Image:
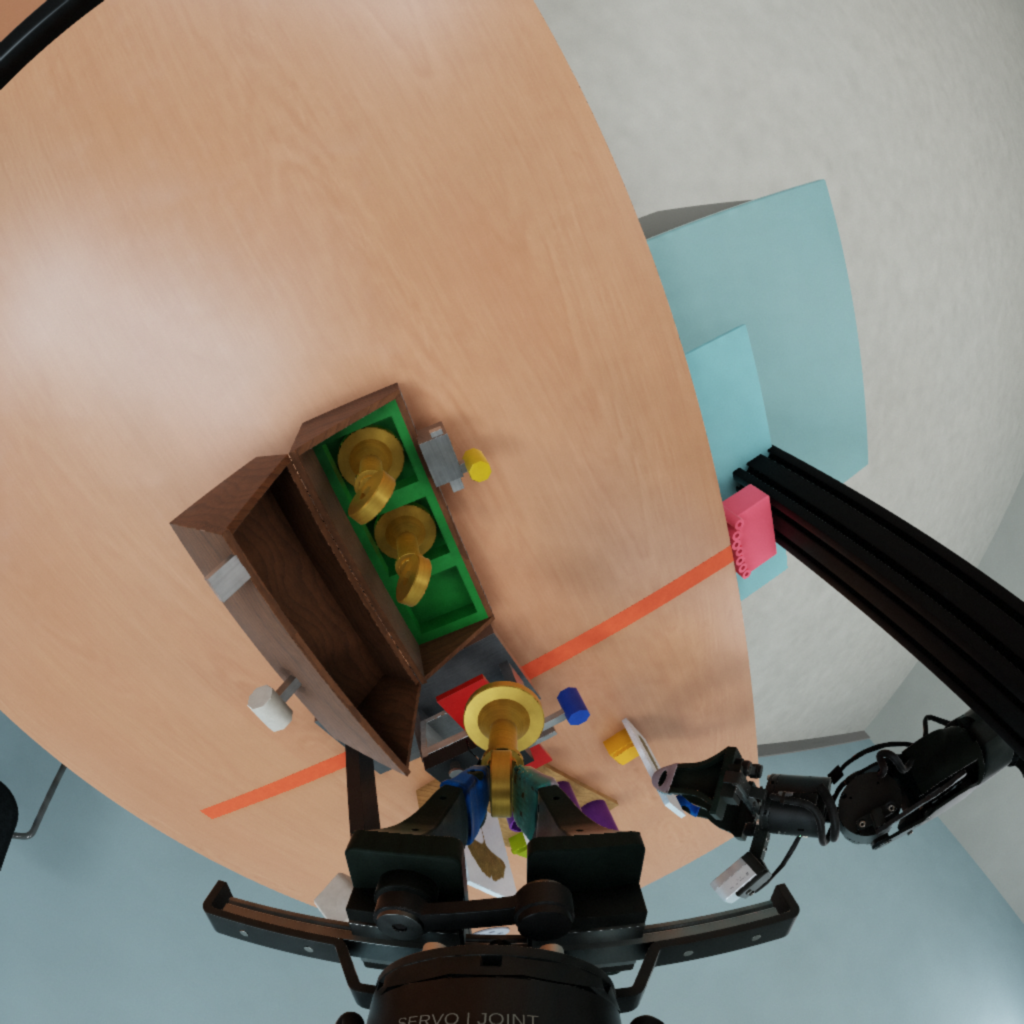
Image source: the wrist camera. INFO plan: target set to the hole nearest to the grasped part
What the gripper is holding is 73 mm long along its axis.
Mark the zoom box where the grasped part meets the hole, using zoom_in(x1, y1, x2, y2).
zoom_in(250, 410, 730, 890)
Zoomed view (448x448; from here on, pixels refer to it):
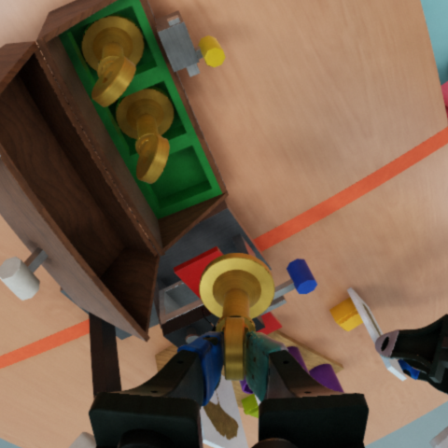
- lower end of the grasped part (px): [237, 285]
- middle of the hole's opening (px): [175, 178]
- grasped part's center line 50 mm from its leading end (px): [235, 337]
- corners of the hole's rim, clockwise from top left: [135, 167], [192, 144], [212, 188], [159, 209]
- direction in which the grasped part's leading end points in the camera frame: [0.00, -0.09, 1.00]
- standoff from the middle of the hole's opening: 112.8 mm
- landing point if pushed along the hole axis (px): [198, 168]
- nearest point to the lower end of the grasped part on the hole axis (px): [205, 298]

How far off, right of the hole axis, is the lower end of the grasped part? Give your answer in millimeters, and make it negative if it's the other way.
+18.2

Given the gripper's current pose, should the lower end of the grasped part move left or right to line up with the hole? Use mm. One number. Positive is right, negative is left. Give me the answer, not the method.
-18.2

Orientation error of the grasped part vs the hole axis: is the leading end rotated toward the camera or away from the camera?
away

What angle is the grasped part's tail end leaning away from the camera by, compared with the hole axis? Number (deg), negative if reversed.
-24

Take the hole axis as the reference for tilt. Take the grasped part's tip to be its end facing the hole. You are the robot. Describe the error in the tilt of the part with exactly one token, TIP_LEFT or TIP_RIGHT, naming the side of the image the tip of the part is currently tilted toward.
TIP_RIGHT

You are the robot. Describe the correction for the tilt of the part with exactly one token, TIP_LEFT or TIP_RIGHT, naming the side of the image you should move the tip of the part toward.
TIP_LEFT

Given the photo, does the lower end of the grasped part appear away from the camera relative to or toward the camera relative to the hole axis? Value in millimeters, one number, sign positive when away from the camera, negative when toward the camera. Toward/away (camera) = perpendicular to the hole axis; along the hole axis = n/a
-3.8
